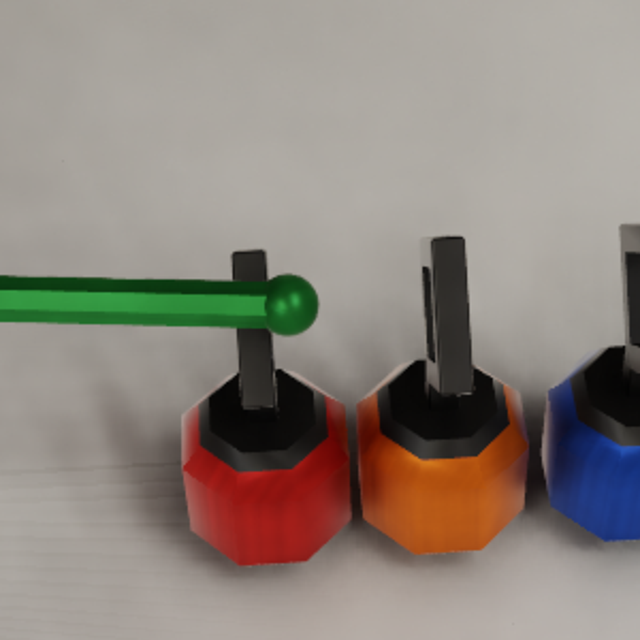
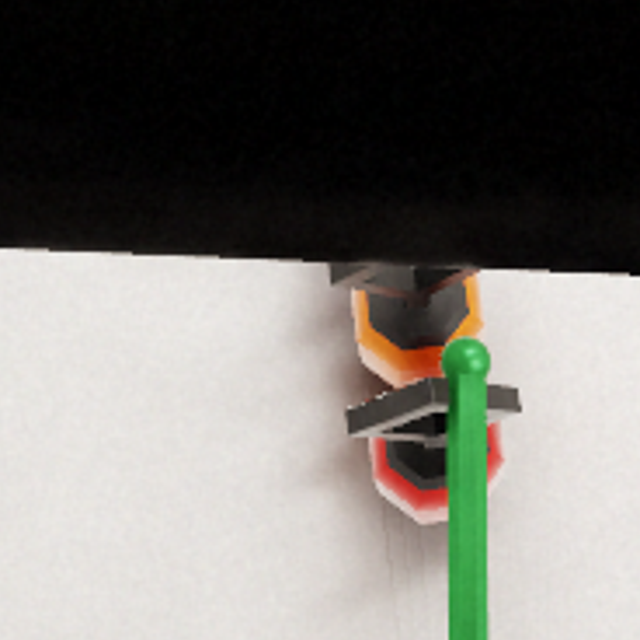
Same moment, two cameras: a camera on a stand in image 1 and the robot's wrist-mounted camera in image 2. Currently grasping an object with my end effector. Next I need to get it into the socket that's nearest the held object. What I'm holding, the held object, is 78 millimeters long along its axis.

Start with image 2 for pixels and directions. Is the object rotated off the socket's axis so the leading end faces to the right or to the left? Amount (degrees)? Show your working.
Leading end at x=465, y=337
20 mm back along its center line: x=467, y=528
If it were straight, that would be at x=493, y=526
The difference has a component of 26.4 px to the left
At about 9.93 px/mm, that's 26.4 / 9.93 = 2.7 mm
Its rear end leans asin(2.7 / 20) = 8° that way, so its leading end points to the right
Answer: Right, 8°
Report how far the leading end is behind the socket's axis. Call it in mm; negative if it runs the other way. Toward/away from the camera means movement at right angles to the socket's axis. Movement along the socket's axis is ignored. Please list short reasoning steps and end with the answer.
Image 2: leading end at x=465, y=337, socket at x=414, y=274
Image 1: leading end at x=319, y=305, socket at x=429, y=314
Let g be the gap along the axis, d the offset away from image 2's camera, and s the offset to the right in image 2
s ≈ 4.5 mm
In image 2 it looks 7.2 mm out along the axis: 0.94 g + 0.33 d - 0.01 s = 7.2
In image 1 it looks -1.3 mm across the axis (down is positive): 0.69 d + 0.72 s = -1.3
Solving: g = 10.0 mm, d = -6.6 mm
Answer: -6.6
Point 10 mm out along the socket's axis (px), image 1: x=318, y=321
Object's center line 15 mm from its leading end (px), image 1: x=146, y=301
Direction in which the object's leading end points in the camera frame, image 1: [0.99, 0.03, -0.11]
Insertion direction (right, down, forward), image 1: [1.00, -0.07, -0.01]
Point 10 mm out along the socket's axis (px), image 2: x=426, y=360
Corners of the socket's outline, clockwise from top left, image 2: x=361, y=281, x=412, y=256, x=467, y=267, x=416, y=291
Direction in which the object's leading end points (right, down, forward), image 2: [-0.01, -0.95, 0.32]
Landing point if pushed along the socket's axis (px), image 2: x=452, y=247
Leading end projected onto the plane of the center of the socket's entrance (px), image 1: x=435, y=297
